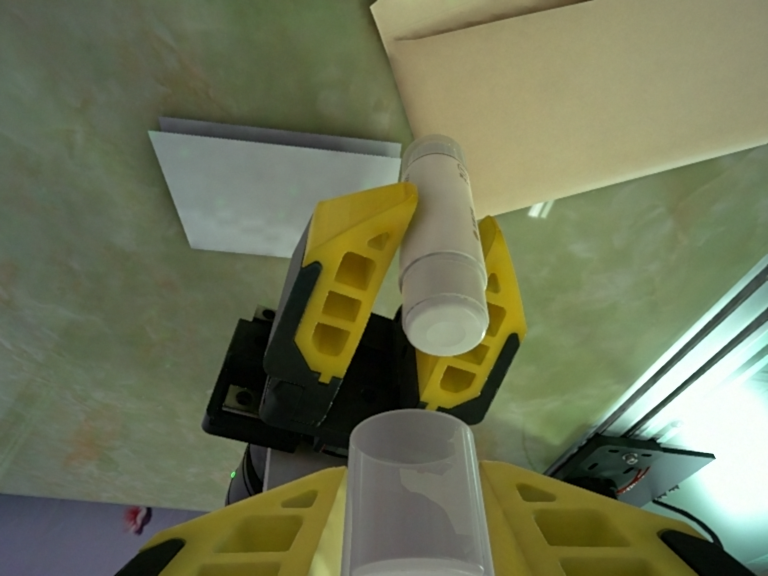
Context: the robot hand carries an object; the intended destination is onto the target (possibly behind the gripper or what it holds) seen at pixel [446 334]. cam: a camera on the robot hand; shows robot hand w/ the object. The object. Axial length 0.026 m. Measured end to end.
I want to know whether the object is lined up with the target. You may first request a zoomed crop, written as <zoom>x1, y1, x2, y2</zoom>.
<zoom>240, 166, 650, 576</zoom>
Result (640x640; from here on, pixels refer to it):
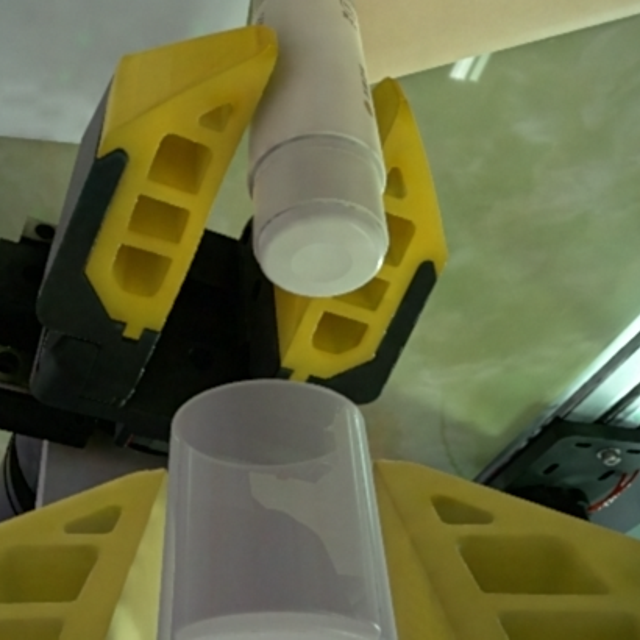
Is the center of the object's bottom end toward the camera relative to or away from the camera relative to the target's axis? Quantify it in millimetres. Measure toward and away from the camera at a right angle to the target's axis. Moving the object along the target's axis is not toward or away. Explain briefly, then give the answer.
Leading end at [267, 427], target at [322, 263]
Gap along the axis ≈ 29.1 mm
Pushed straight on, it lands at [263, 260]
Its miss has a component of 6.6 px toward the camera
Scale that way ≈ 3.96 px/mm
Offset = 6.6 / 3.96 = 1.7 mm
Final answer: toward, 1.7 mm
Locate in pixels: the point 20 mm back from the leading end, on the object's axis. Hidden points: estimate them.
[274, 595]
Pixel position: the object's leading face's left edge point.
[173, 431]
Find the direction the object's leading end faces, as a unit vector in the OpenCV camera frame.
[0.01, -0.71, 0.71]
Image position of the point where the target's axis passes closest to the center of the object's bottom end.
[339, 431]
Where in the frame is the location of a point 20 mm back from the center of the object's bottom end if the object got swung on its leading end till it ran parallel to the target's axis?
[271, 594]
